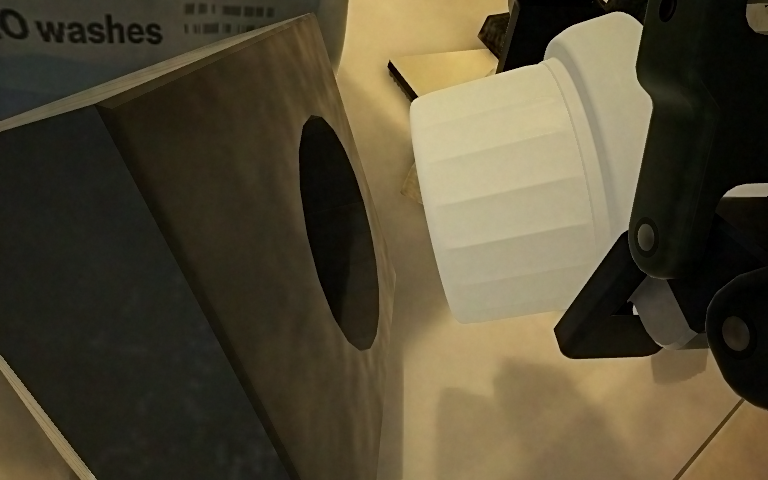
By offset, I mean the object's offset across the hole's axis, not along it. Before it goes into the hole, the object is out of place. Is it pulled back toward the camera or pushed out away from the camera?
Pushed out
